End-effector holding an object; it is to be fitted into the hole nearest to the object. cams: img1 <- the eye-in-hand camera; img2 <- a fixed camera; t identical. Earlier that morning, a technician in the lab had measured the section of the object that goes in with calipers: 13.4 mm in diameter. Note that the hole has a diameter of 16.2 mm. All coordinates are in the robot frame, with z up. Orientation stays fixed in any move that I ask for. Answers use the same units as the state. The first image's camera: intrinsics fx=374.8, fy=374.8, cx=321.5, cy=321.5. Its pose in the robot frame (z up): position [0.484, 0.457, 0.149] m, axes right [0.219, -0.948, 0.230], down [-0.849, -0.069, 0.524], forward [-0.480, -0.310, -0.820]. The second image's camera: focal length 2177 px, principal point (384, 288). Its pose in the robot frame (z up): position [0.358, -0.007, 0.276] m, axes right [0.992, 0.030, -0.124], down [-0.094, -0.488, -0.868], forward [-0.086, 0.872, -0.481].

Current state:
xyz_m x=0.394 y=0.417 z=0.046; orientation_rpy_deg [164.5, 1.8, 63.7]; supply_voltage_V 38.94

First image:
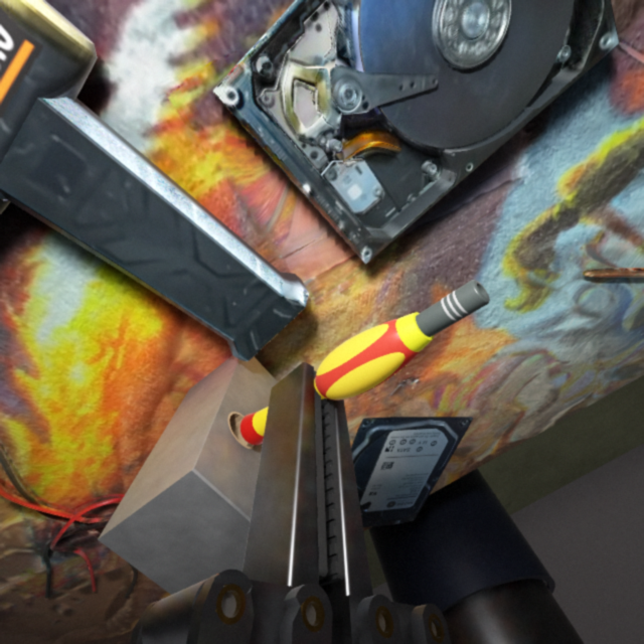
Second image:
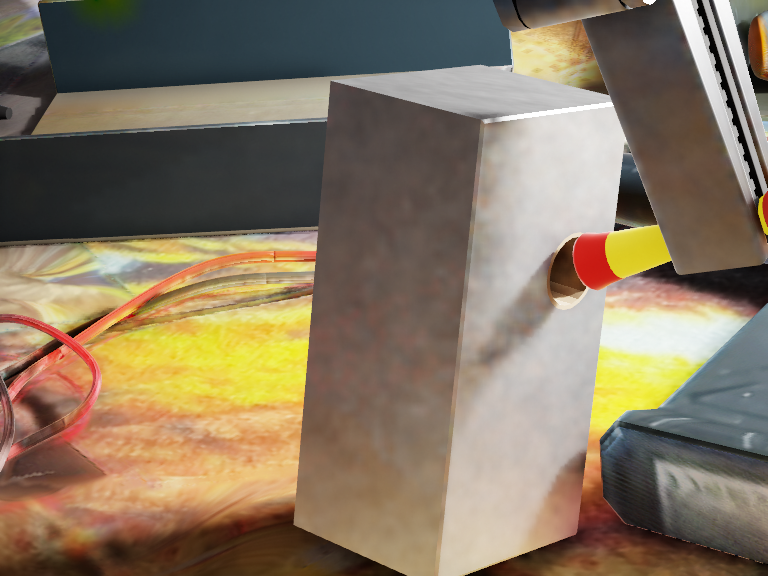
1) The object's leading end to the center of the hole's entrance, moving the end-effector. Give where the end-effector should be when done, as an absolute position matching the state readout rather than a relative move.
x=0.391 y=0.420 z=0.043
